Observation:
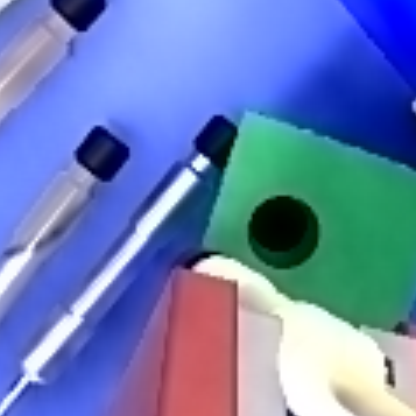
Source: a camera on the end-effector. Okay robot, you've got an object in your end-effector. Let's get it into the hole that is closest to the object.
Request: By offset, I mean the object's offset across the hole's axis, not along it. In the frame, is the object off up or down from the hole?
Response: down
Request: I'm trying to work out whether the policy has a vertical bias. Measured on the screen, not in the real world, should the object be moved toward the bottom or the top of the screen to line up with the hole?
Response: Top
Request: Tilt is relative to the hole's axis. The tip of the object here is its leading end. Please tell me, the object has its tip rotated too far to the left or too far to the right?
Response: Too far to the left.
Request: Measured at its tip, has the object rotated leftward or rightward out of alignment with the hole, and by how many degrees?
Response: Leftward, 13.5°
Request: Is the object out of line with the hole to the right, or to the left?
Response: left
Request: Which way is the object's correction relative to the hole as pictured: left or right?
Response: Right
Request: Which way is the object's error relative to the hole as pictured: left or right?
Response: Left
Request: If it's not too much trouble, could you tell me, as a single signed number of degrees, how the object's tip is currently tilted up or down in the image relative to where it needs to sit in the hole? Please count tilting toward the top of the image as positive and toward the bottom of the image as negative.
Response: +3.9°
